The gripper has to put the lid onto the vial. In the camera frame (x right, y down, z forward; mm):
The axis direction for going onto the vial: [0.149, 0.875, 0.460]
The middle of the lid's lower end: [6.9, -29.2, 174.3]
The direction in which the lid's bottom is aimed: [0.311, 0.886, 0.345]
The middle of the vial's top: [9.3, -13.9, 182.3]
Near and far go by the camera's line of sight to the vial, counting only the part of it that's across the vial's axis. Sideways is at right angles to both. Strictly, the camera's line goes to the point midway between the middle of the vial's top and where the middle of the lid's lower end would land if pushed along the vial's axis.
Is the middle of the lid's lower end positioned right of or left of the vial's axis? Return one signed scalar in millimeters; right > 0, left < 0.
+0.1
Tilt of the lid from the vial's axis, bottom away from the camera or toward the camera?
toward
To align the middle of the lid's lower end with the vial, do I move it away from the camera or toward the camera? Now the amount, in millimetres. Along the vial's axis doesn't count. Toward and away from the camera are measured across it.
toward, 0.1 mm
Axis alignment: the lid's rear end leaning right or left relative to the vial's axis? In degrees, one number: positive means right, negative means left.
-9.5
